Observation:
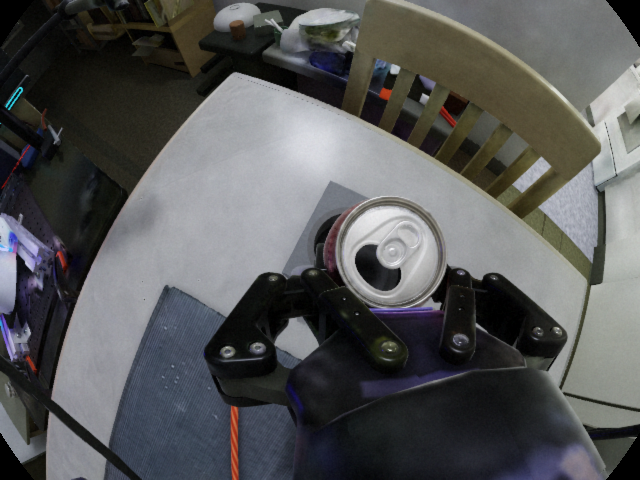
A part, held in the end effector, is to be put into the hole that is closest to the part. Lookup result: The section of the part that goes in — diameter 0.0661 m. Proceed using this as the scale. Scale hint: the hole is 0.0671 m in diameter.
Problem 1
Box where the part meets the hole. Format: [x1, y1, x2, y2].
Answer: [220, 190, 440, 410]
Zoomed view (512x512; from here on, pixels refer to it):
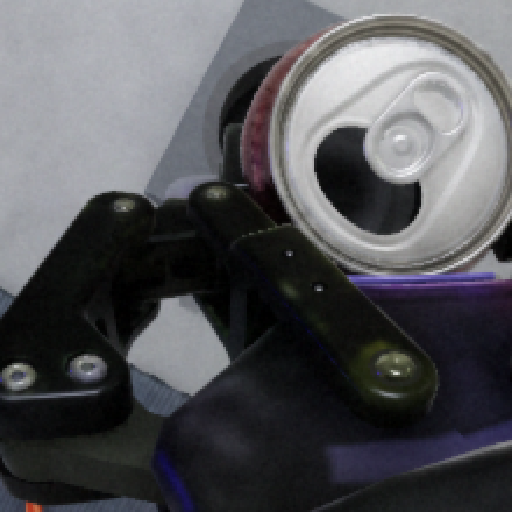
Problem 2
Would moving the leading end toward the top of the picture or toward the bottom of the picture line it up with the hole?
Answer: Up
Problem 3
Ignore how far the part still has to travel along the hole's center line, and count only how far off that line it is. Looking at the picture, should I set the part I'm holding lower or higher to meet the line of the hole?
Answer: higher
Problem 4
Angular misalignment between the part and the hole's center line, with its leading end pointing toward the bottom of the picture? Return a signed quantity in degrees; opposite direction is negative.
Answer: -2
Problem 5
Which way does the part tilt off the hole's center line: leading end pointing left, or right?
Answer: Right
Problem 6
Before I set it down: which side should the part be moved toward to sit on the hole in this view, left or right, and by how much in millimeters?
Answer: Left, 11.3 millimeters
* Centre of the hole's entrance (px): [301, 131]
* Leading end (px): [331, 191]
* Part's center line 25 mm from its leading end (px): [340, 186]
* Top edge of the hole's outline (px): [298, 53]
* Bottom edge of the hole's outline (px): [302, 214]
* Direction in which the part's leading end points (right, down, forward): [0.04, 0.20, 0.98]
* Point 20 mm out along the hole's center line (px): [308, 120]
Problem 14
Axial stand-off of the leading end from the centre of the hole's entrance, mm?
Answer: Hard to tell from nearly end-on: about 0 to 12 mm. A look from the side would help.
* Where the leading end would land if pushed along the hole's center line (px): [330, 192]
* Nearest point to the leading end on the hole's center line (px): [302, 130]
